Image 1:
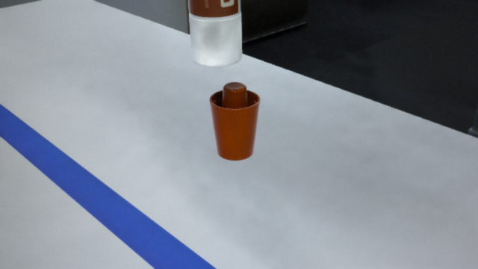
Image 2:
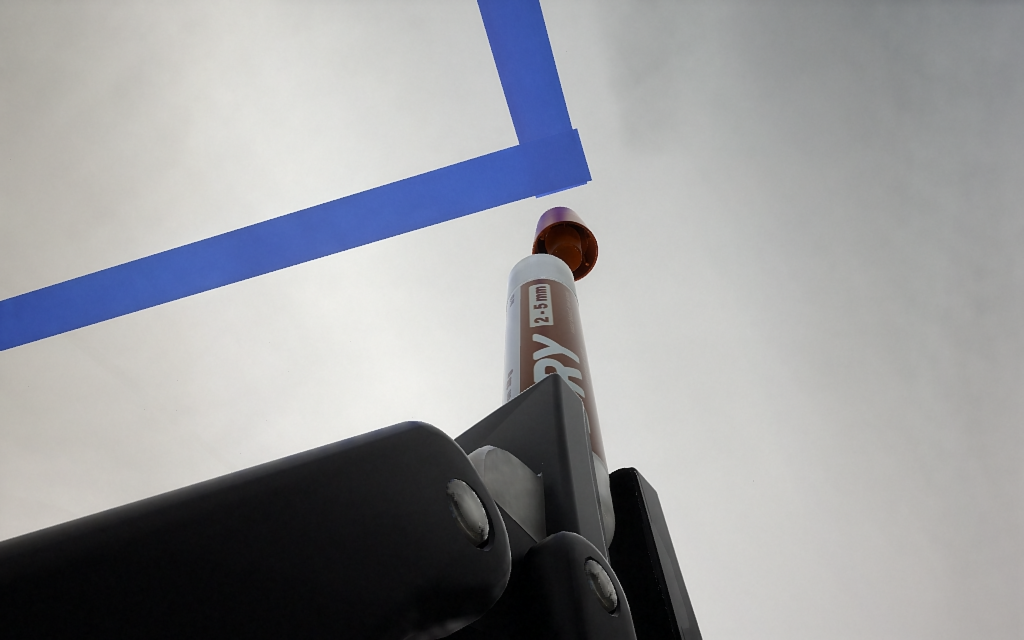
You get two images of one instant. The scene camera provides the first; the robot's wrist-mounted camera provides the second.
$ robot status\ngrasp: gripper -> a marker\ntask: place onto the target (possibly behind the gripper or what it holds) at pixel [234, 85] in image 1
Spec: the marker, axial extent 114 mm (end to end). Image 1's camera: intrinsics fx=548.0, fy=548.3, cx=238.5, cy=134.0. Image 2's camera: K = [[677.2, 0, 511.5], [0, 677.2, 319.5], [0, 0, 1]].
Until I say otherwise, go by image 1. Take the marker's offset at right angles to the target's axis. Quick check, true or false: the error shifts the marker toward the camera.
True
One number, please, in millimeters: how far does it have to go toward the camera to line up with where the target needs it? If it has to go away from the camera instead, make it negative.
-5.4 mm
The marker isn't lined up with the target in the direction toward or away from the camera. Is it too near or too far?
Too near
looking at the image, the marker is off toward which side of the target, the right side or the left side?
the left side
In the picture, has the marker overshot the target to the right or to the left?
It has overshot to the left.
